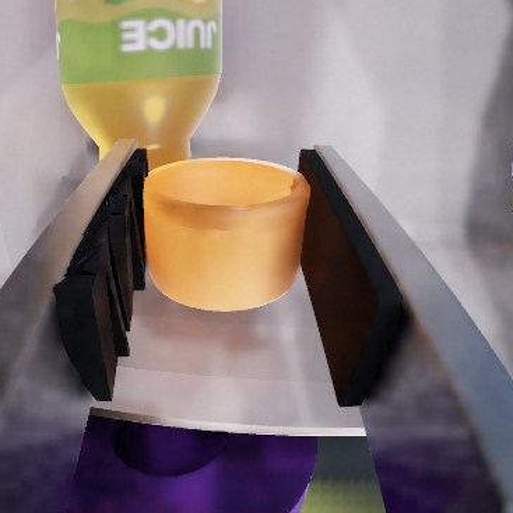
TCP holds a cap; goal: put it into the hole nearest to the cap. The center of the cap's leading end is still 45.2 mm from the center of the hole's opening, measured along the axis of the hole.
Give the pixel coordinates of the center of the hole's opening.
x=168, y=425

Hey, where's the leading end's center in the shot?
x=223, y=270

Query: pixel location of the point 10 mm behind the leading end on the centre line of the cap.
x=224, y=225

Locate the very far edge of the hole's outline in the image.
x=168, y=383

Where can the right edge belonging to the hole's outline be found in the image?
x=229, y=422

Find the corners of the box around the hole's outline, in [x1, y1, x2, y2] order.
[108, 383, 229, 476]

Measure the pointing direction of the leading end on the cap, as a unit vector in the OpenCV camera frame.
[-0.01, 0.89, 0.46]

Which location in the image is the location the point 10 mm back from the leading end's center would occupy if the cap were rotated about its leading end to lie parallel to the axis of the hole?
x=224, y=224

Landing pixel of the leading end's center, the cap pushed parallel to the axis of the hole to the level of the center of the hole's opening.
x=222, y=417

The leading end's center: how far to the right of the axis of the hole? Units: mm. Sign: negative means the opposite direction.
14.5

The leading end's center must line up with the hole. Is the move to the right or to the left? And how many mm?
14.5 mm left

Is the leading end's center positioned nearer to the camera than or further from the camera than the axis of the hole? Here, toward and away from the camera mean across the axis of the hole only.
further

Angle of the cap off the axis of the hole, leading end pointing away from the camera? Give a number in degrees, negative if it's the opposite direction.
1
